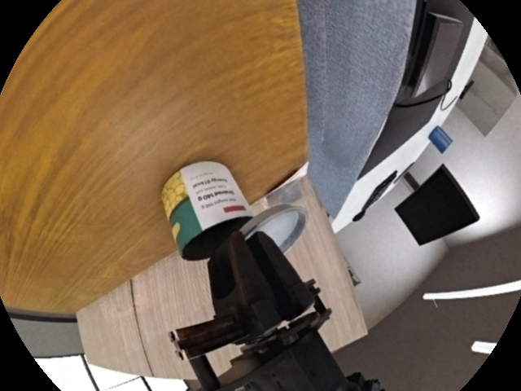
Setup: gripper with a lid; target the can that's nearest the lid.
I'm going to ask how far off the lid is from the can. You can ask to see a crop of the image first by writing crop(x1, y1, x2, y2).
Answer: crop(120, 90, 380, 350)
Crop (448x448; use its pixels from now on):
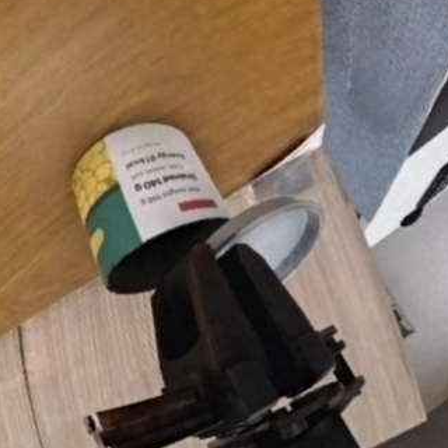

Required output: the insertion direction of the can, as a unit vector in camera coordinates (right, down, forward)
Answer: [-0.48, -0.76, 0.43]

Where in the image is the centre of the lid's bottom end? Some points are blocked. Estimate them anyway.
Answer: (249, 253)

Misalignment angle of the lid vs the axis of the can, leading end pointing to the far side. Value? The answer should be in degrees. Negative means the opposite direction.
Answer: 12

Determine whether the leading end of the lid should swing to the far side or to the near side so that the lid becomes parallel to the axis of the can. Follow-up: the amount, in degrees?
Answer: 12° to the near side

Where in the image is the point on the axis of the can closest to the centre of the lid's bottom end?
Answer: (189, 291)

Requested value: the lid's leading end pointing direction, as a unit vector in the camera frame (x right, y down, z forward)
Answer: [-0.56, -0.59, 0.58]

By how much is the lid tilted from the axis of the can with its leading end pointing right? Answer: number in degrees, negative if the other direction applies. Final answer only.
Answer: -6

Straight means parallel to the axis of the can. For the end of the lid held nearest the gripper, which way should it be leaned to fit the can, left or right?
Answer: left

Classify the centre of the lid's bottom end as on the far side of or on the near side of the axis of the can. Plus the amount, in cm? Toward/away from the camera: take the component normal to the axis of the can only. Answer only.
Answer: 0.90 cm to the near side

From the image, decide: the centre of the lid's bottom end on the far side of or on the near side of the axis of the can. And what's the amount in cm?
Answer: 0.90 cm to the near side

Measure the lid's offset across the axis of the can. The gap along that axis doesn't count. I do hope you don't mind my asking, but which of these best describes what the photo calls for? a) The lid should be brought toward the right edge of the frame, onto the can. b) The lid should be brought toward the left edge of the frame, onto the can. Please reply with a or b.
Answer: b

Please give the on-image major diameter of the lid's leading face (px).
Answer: 147

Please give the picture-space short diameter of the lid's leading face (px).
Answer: 65

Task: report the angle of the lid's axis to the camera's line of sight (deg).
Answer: 65

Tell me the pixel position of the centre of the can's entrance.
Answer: (174, 261)

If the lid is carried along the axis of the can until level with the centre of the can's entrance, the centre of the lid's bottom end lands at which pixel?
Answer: (231, 223)

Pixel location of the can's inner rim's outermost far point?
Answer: (188, 275)

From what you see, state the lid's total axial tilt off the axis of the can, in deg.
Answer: 13
